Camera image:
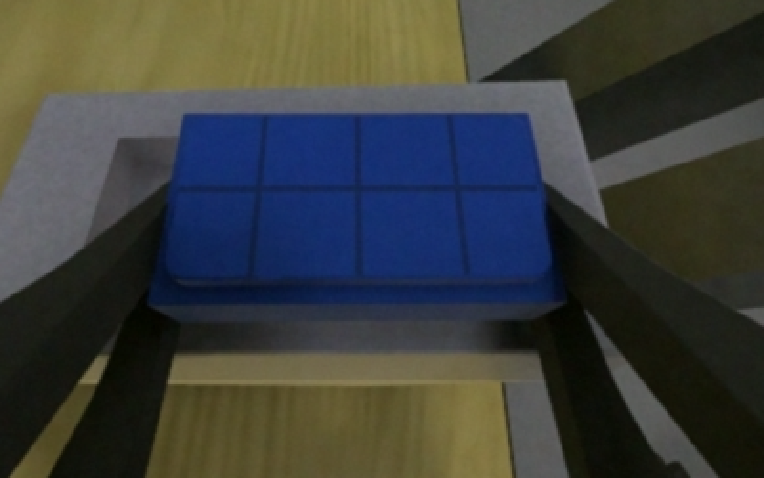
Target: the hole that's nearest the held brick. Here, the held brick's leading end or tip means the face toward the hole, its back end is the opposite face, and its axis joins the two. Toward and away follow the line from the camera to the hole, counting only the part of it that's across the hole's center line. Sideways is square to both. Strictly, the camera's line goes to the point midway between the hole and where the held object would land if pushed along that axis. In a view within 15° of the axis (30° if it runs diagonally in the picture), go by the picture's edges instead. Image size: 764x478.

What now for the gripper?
Swing the held brick's back end 6.1 deg away from the viewer, pivoting on its leading end. Move the held brick 19.1 mm to the left and 15.8 mm away from the viewer. Then slide it straight in.
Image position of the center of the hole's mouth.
[249, 210]
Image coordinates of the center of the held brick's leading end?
[356, 229]
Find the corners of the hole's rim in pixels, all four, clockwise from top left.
[118, 137], [404, 131], [413, 300], [65, 303]
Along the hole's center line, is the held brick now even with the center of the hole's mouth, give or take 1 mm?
No
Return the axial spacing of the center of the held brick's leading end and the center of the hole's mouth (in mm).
7.7 mm
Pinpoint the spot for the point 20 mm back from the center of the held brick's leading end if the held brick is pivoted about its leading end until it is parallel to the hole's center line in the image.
[350, 186]
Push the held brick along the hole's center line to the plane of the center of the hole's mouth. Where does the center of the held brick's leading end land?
[358, 243]
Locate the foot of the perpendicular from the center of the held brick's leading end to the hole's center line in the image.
[242, 195]
